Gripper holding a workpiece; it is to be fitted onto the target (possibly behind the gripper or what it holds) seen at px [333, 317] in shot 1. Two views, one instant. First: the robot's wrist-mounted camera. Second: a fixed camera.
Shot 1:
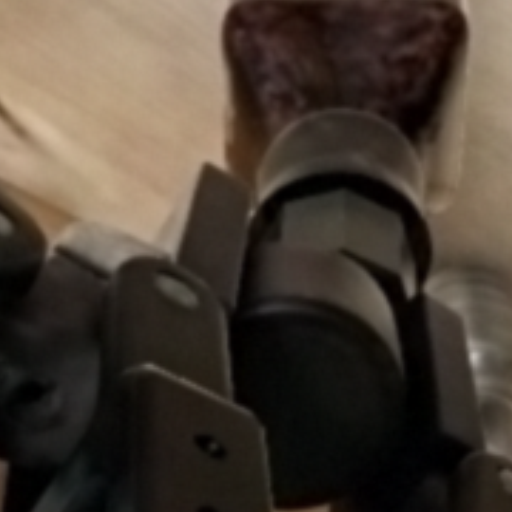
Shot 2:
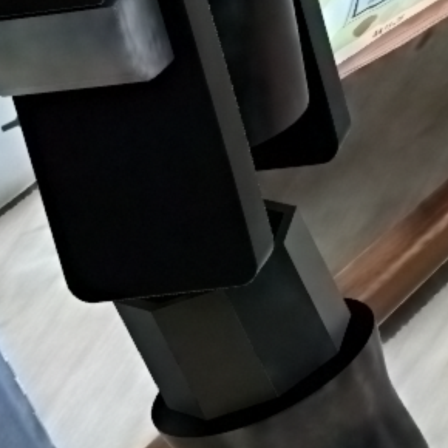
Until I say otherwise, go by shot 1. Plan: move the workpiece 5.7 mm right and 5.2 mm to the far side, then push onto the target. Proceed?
Not yet. Tilt the workpiece's back end 13° to the far side, pivoting on its leading end. Then make that move, and guide it straight on.

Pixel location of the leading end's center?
(287, 342)

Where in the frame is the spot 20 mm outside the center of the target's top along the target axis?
(329, 418)

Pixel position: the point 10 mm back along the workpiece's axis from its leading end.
(287, 379)

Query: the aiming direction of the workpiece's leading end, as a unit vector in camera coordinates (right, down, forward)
[0.01, -0.47, 0.88]

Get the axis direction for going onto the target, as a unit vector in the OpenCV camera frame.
[0.05, -0.66, 0.75]

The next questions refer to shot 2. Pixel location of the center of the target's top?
(204, 253)

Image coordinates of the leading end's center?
(187, 121)

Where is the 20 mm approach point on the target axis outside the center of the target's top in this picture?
(124, 97)

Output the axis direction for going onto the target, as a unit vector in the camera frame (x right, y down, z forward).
[0.43, 0.83, 0.35]

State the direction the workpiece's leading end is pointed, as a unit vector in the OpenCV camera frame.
[0.21, 0.91, 0.36]

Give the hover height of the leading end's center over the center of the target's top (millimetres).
12.2

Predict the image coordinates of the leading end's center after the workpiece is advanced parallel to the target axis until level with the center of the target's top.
(235, 215)

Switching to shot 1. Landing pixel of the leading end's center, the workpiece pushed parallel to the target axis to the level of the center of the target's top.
(292, 283)
